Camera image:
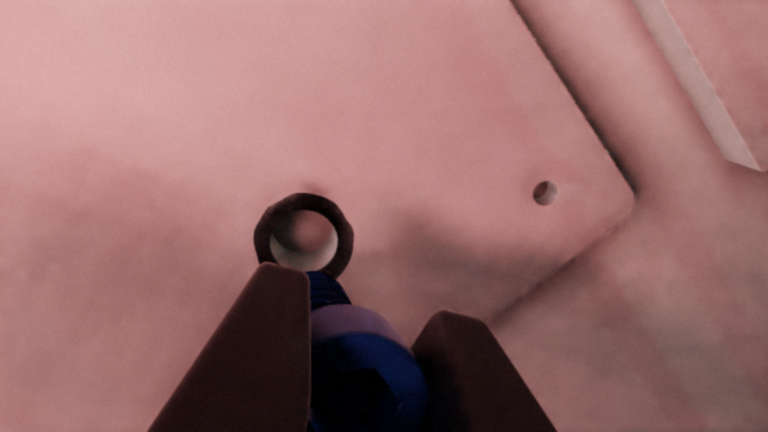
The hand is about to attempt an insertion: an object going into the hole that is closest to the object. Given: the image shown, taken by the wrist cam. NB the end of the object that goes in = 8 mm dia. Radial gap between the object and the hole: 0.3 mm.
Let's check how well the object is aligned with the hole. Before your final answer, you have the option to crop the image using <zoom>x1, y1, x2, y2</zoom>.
<zoom>80, 72, 440, 432</zoom>
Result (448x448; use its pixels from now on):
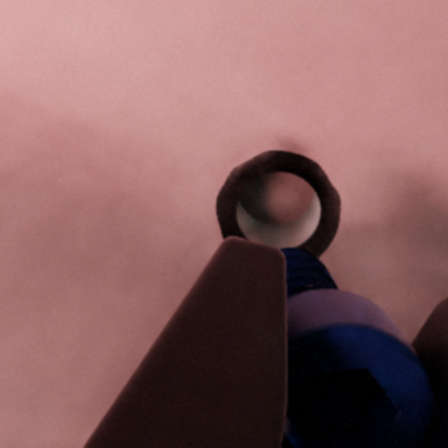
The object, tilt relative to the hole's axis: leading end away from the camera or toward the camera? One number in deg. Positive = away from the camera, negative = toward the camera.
+3
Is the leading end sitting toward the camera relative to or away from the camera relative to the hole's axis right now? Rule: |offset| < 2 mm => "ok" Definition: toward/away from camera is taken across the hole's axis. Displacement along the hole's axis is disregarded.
Away
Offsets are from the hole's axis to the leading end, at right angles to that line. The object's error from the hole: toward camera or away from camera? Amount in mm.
Away from camera, 3 mm.
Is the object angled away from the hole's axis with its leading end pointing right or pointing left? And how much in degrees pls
Left, 5 degrees
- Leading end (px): (286,288)
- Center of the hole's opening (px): (278,212)
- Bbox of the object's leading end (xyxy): [241, 245, 330, 331]
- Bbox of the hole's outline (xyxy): [236, 172, 321, 253]
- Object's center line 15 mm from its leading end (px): (310,347)
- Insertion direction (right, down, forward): [-0.13, -0.25, 0.96]
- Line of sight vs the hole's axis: 17 degrees
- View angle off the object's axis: 19 degrees
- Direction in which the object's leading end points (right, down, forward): [-0.21, -0.19, 0.96]
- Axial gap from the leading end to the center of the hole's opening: 15 mm
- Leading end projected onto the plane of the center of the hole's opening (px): (280,235)
